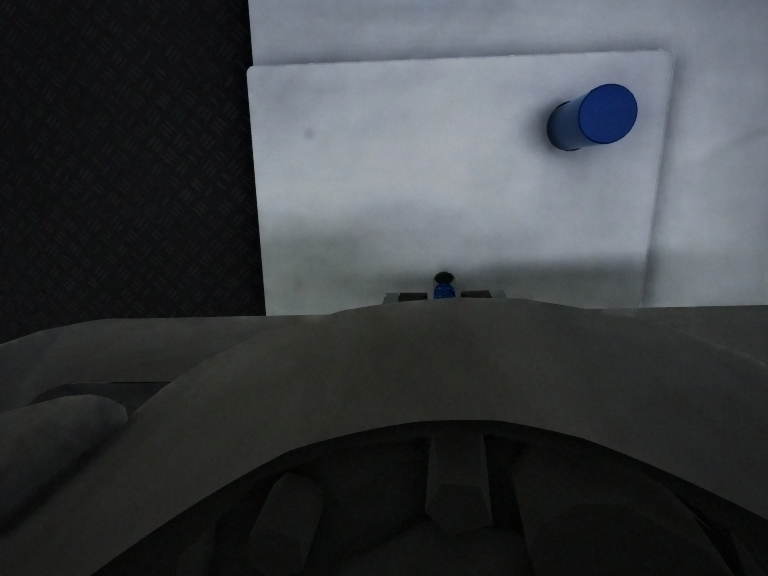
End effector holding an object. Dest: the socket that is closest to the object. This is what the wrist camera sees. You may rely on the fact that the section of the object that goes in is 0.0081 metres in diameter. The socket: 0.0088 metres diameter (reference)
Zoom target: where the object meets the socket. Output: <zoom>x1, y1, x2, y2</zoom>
<zoom>400, 250, 500, 350</zoom>
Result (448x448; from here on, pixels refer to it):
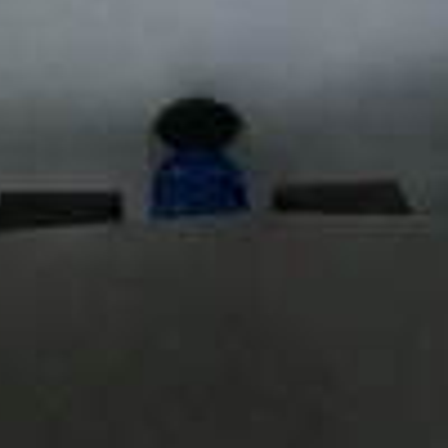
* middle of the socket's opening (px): (198, 146)
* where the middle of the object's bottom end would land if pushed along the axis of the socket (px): (197, 166)

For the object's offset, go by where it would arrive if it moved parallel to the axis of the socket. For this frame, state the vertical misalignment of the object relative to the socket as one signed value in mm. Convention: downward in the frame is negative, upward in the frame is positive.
-1.9 mm

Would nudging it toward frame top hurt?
No
